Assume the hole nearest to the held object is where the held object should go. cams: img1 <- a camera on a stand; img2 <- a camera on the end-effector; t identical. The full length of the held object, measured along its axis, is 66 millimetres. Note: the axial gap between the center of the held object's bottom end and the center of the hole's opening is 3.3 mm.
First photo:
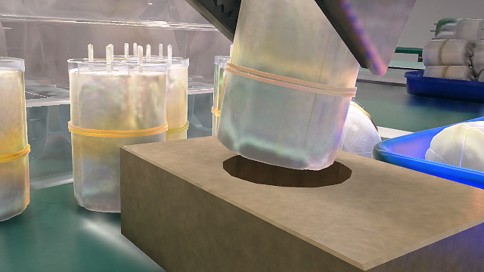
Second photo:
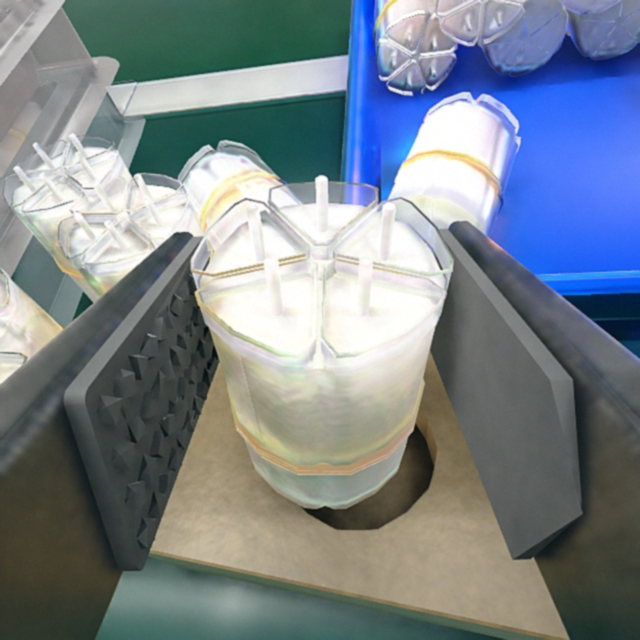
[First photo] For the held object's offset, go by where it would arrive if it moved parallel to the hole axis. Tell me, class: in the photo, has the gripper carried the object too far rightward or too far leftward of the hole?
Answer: It has carried it too far leftward.

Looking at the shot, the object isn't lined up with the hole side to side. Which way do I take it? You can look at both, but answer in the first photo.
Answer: Right

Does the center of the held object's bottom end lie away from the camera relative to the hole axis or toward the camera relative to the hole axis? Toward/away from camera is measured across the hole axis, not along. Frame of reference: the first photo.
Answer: Away

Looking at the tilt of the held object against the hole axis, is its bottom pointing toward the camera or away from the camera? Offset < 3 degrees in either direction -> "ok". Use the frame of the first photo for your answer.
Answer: ok

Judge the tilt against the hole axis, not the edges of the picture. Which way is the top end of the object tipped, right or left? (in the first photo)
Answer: It's tipped right.

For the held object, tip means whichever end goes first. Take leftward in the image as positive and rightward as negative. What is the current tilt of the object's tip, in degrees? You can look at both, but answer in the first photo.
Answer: 9°
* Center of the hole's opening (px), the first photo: (286, 167)
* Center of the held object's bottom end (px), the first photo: (274, 151)
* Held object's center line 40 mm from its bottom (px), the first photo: (302, 24)
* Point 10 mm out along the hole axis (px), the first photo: (288, 135)
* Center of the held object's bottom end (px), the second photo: (326, 433)
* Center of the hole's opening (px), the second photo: (354, 445)
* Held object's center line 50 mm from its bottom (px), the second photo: (322, 293)
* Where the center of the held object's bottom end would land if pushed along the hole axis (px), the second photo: (328, 438)
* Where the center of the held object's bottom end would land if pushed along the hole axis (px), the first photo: (273, 161)
